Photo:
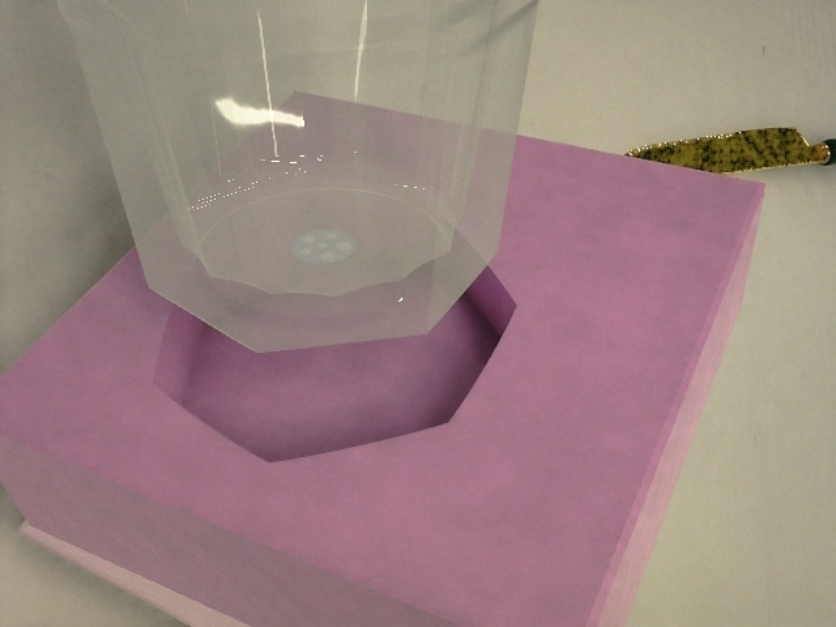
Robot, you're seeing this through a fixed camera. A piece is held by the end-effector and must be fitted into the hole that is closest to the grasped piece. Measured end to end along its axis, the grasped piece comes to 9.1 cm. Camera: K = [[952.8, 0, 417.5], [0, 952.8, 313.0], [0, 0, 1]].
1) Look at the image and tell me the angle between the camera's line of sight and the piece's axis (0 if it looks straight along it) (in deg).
58°

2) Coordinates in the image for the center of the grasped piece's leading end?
(323, 252)

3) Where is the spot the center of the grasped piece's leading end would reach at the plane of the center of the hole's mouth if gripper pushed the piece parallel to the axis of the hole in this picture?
(329, 282)

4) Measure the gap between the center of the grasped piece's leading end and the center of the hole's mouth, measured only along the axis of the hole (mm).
7.8 mm

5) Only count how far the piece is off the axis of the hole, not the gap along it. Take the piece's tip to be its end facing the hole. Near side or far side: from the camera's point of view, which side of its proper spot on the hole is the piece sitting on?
Far side

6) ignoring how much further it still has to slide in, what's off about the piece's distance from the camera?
it's too far

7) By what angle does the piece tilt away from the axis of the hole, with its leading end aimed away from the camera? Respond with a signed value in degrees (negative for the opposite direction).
-7

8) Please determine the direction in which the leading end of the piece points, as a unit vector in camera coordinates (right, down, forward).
[-0.01, 0.81, 0.58]

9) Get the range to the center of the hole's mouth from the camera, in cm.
18.3 cm

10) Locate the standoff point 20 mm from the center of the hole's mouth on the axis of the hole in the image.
(315, 235)
